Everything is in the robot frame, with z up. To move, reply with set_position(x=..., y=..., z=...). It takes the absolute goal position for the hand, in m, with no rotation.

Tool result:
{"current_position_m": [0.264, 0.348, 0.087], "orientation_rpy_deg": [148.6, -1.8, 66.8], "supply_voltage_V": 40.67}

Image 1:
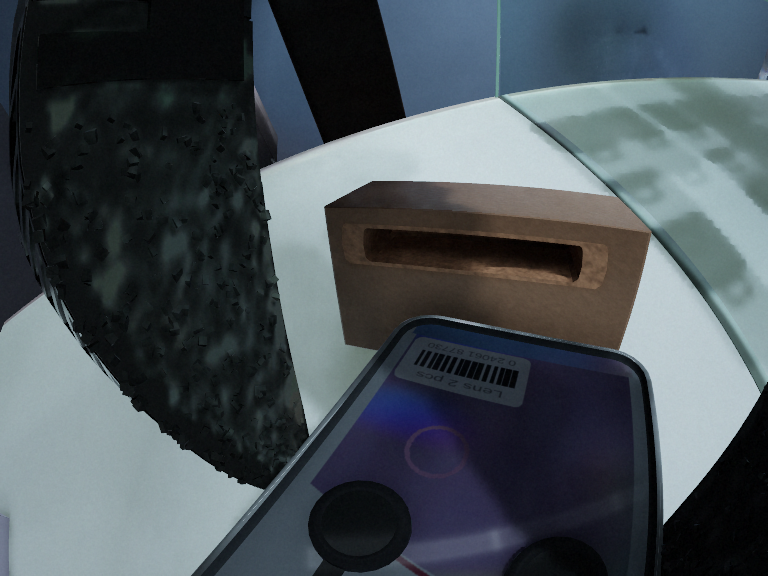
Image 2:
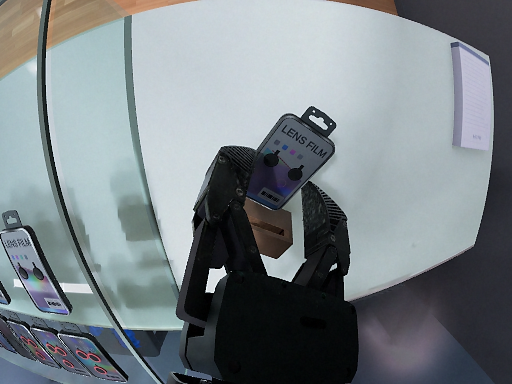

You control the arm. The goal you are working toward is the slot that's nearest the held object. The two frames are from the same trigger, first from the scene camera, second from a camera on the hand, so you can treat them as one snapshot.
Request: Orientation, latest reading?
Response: [148.6, -1.8, 66.8]

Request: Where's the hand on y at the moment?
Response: 0.348 m

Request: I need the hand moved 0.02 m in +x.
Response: set_position(x=0.284, y=0.348, z=0.087)
